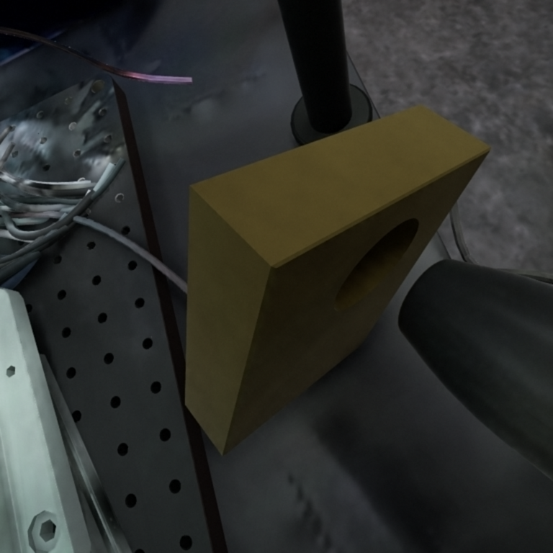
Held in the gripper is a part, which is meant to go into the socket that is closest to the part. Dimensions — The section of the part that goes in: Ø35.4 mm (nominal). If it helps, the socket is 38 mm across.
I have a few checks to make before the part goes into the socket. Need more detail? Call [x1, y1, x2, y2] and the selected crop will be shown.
[233, 100, 553, 420]
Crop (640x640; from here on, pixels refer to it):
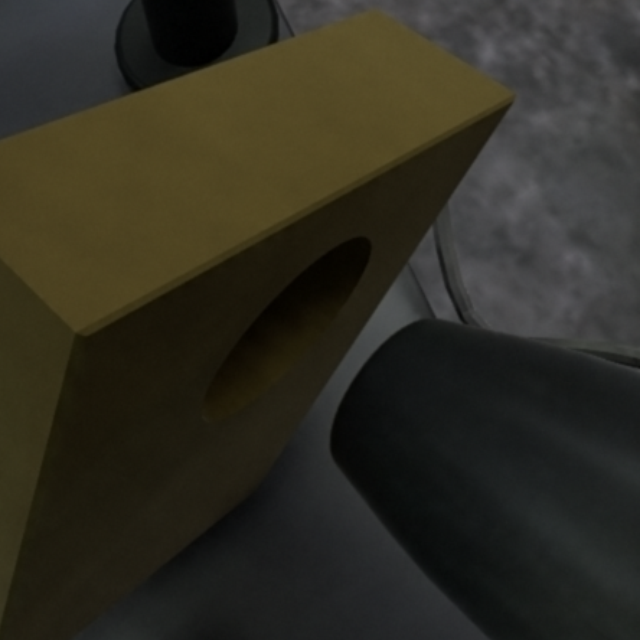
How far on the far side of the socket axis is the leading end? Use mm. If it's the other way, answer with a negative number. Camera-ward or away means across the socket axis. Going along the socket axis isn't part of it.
-3.7
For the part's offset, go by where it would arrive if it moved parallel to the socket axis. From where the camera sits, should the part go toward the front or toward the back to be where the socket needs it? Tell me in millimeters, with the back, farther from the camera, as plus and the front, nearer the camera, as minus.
+3.7 mm
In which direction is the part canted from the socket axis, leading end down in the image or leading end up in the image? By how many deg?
down, 7.5°
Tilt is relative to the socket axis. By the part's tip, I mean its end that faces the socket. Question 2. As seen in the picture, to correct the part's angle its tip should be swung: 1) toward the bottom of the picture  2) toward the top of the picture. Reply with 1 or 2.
2
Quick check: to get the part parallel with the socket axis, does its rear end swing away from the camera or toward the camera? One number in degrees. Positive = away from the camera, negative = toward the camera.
13.1
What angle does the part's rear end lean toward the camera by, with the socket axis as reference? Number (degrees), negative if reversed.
13.1
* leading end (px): (380, 389)
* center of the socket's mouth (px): (287, 334)
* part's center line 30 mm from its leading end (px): (583, 517)
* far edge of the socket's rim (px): (307, 350)
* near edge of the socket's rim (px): (260, 313)
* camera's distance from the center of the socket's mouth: 13.2 cm
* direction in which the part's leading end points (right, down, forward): [-0.62, -0.50, 0.61]
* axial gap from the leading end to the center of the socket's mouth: 16.6 mm
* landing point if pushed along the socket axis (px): (294, 317)
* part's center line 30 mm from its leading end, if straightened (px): (561, 541)
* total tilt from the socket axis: 15.1°
